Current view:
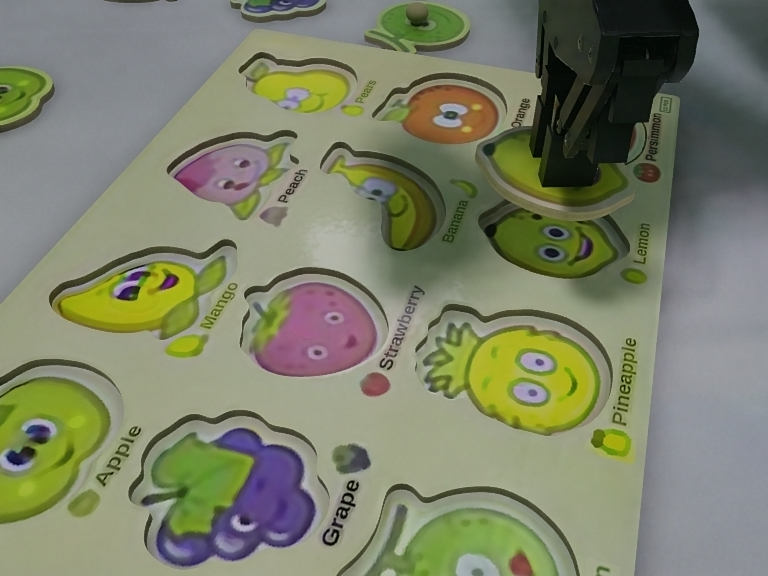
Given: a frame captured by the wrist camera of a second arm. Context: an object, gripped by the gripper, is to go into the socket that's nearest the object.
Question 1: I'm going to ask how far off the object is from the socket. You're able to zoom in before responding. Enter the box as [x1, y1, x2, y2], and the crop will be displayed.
[428, 40, 768, 380]
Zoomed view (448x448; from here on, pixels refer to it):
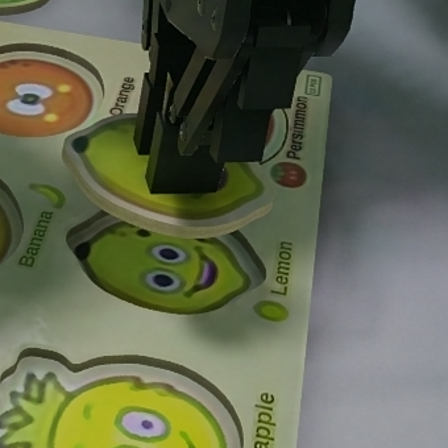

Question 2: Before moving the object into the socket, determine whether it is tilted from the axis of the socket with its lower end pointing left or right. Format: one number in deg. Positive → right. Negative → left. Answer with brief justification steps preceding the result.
Lower end at (166, 177)
10 mm back along its center line: (175, 147)
If it were straight, that would be at (172, 147)
The difference has a component of 3.3 px right
At about 3.86 px/mm, that's 3.3 / 3.86 = 0.9 mm
Its top leans asin(0.9 / 10) = 5° that way, so its lower end points left
Answer: -5

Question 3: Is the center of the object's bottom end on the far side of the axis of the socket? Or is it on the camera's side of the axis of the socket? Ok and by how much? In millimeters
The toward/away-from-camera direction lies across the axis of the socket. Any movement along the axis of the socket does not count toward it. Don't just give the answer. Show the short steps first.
Lower end at (166, 177), socket at (165, 252)
Gap along the axis ≈ 30.6 mm
Pushed straight in, it lands at (149, 260)
Its miss has a component of 10.3 px towards the camera
Scale that way ≈ 2.23 px/mm
Offset = 10.3 / 2.23 = 4.6 mm
Answer: camera's side, 4.6 mm
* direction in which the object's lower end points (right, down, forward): [-0.08, 0.68, 0.73]
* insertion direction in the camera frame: [0.01, 0.69, 0.72]
